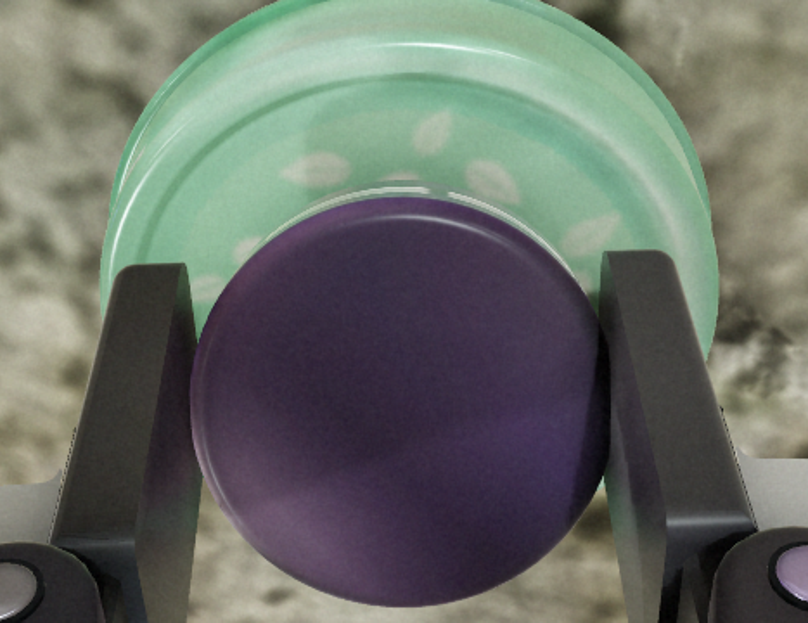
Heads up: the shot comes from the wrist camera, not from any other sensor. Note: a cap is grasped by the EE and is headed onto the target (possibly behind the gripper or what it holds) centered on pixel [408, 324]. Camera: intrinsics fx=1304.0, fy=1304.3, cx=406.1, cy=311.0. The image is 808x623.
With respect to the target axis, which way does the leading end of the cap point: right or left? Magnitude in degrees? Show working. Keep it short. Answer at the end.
Leading end at [404, 373]
10 mm back along its center line: [402, 402]
If it were straight, that would be at [403, 438]
The difference has a component of 1.0 px left
At about 10.63 px/mm, that's 1.0 / 10.63 = 0.1 mm
Its rear end leans asin(0.1 / 10) = 1° that way, so its leading end points right
=> right, 1°
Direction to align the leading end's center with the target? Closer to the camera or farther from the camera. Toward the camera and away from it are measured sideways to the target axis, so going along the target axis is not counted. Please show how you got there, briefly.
Leading end at [404, 373], target at [408, 324]
Gap along the axis ≈ 12.6 mm
Pushed straight on, it lands at [405, 303]
Its miss has a component of 21.3 px closer to the camera
Scale that way ≈ 7.46 px/mm
Offset = 21.3 / 7.46 = 2.9 mm
=> farther
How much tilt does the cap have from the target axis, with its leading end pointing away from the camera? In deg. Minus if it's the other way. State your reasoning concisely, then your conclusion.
Leading end at [404, 373]
10 mm back along its center line: [402, 402]
If it were straight, that would be at [403, 438]
The difference has a component of 30.9 px closer to the camera
At about 8.18 px/mm, that's 30.9 / 8.18 = 3.8 mm
Its rear end leans asin(3.8 / 10) = 22° that way, so its leading end points farther from the camera
=> 22
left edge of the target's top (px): [98, 320]
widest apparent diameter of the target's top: 621 px
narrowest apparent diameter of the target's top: 504 px
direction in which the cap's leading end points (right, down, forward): [0.01, -0.22, 0.97]
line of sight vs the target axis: 36°
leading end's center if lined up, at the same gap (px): [408, 396]
